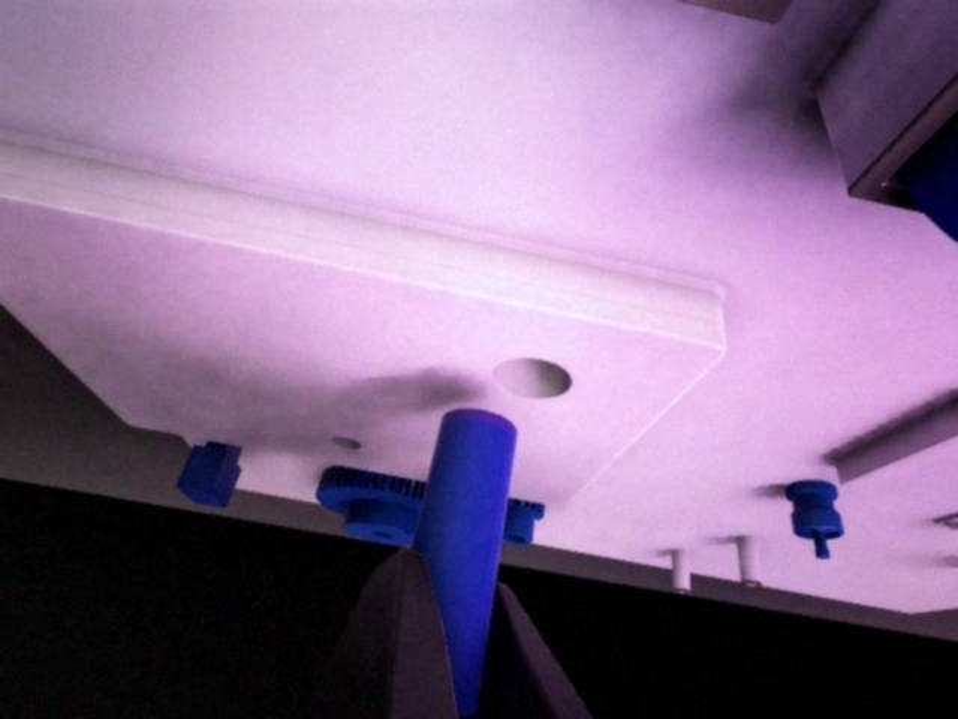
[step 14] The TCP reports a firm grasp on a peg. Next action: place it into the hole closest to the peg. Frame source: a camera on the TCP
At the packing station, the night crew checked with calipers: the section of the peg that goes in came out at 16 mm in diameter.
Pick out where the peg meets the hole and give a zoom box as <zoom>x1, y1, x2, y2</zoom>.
<zoom>280, 300, 670, 690</zoom>
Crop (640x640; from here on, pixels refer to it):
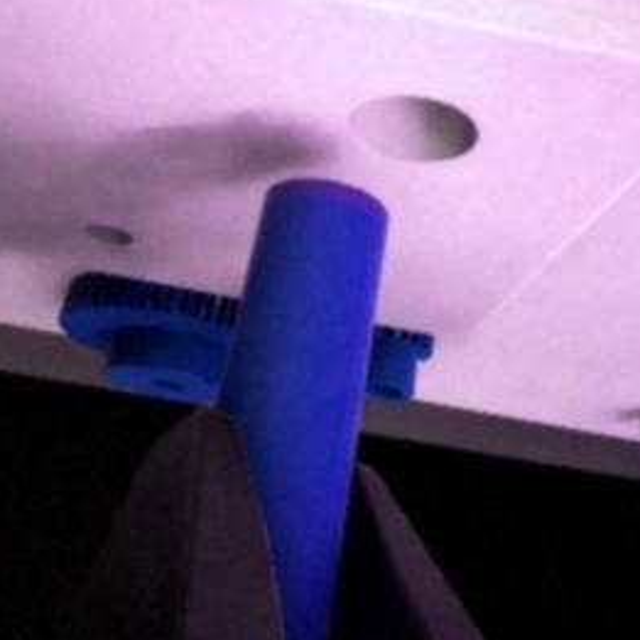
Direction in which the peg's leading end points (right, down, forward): [0.18, -0.84, 0.52]
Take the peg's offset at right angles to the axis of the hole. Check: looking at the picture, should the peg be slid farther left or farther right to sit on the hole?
Farther right
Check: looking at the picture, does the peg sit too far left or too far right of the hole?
Too far left
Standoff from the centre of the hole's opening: 11 mm
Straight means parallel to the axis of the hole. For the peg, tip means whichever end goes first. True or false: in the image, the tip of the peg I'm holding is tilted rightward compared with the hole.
True
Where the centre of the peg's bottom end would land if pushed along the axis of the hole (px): (339, 131)
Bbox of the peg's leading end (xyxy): [265, 175, 390, 232]
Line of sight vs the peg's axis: 66°
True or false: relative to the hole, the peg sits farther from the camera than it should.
True
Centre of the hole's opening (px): (412, 132)
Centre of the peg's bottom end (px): (327, 205)
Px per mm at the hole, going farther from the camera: 3.9
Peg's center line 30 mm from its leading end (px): (278, 455)
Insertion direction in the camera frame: [0.14, -0.84, 0.52]
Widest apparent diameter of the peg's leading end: 127 px
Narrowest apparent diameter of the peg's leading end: 52 px
